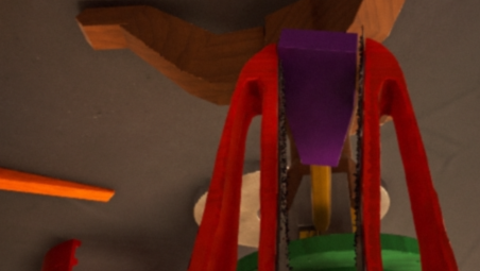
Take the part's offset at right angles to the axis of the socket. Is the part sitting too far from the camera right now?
Yes
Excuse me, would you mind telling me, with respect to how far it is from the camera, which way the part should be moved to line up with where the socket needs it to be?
Nearer the camera
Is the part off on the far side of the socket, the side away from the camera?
Yes
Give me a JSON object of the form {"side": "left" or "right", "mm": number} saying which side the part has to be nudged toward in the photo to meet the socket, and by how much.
{"side": "left", "mm": 3.9}
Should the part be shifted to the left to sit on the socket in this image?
Yes
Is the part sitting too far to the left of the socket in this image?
No
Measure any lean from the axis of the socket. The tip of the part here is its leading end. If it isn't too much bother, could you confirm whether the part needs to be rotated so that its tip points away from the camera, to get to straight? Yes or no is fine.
Yes
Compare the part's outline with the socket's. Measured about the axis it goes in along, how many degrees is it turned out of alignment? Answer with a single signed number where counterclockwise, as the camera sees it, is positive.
-11 degrees
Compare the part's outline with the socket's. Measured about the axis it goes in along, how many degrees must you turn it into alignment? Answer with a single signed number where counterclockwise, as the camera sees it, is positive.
+11 degrees
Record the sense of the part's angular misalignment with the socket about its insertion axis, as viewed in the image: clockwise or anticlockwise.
clockwise
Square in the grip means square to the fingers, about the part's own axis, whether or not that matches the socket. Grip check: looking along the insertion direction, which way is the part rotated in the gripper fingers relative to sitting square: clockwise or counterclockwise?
Clockwise
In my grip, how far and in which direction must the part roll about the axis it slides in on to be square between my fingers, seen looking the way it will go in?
7° counterclockwise
